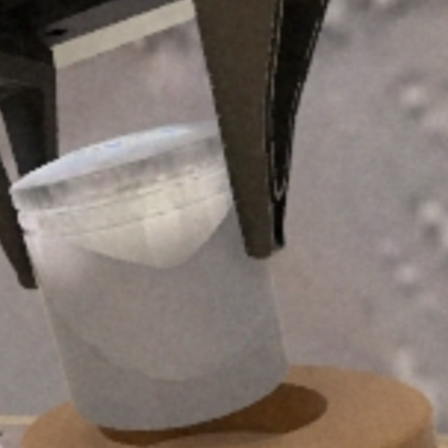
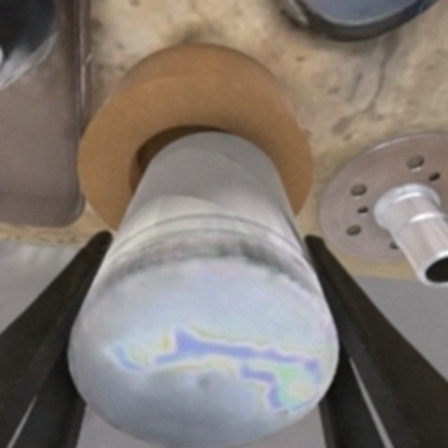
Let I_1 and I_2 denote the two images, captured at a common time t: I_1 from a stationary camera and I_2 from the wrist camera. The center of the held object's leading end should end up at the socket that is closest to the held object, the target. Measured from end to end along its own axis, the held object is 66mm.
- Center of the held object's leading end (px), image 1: [175, 377]
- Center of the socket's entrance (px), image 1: [207, 410]
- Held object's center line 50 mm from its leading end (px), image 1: [131, 200]
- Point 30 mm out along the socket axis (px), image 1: [188, 300]
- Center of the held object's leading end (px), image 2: [211, 199]
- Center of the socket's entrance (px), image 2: [196, 183]
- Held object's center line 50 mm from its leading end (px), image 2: [209, 317]
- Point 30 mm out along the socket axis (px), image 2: [191, 244]
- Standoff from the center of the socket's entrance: 9.6 mm
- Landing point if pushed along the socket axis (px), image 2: [212, 182]
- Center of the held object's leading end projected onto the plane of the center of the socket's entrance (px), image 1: [181, 411]

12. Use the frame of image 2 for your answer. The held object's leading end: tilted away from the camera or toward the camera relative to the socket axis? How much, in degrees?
Away, 10.4°

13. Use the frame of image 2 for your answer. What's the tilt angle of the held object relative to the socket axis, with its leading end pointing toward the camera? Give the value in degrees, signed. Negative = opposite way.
-10.4

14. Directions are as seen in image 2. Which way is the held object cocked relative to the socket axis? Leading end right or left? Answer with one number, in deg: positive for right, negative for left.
0.0

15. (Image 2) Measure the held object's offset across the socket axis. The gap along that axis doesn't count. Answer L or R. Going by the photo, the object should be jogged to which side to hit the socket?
L

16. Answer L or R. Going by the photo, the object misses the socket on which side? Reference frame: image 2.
R
